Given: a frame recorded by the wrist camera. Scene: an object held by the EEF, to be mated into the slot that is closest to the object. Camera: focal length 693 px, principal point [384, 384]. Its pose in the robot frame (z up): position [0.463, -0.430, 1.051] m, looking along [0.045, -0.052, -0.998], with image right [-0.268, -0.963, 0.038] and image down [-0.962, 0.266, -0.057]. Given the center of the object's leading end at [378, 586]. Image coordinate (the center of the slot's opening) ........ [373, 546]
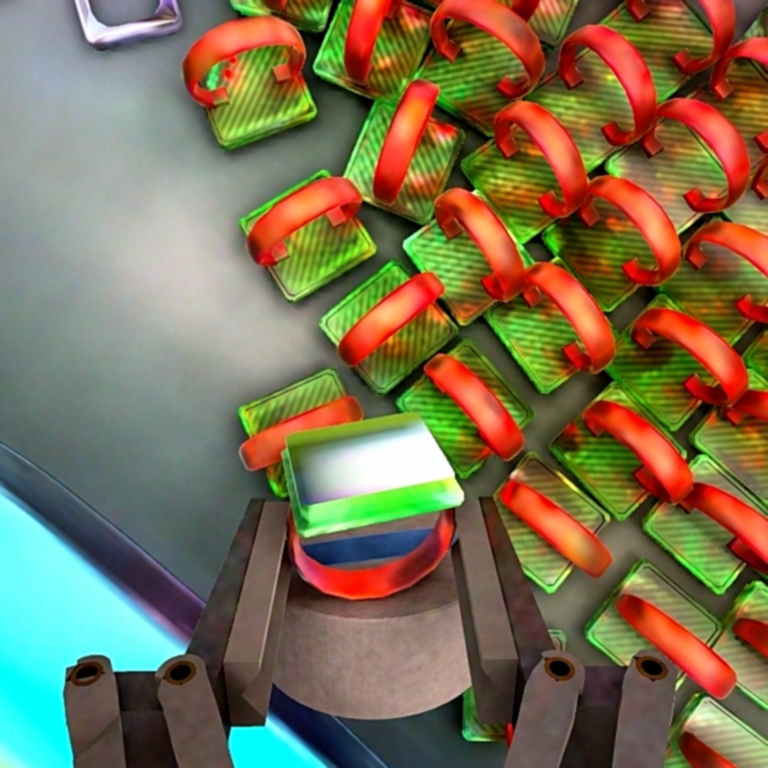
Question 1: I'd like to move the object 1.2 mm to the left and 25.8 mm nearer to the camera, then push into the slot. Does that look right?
No. That move goes the wrong way. Swing the object's tail end 4° to the right and 9° further from the camera, pivoting on its leading end. Shift the object 1.2 mm to the left and 25.8 mm further from the camera. Then push it straight in.
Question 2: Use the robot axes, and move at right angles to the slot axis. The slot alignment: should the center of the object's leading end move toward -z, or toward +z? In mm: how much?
-z, 24.3 mm
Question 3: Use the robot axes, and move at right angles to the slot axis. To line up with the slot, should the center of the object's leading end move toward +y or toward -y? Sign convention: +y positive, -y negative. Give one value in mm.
-1.7
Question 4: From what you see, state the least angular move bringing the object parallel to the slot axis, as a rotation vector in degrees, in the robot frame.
[4, 9, -4]
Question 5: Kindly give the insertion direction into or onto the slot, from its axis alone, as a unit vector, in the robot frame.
[-0.91, 0.23, -0.34]
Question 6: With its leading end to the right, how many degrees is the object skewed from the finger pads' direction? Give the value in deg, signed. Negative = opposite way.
4
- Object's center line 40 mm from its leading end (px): [367, 477]
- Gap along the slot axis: 1.1 mm
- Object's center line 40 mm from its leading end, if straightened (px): [376, 466]
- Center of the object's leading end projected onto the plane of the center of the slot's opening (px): [378, 590]
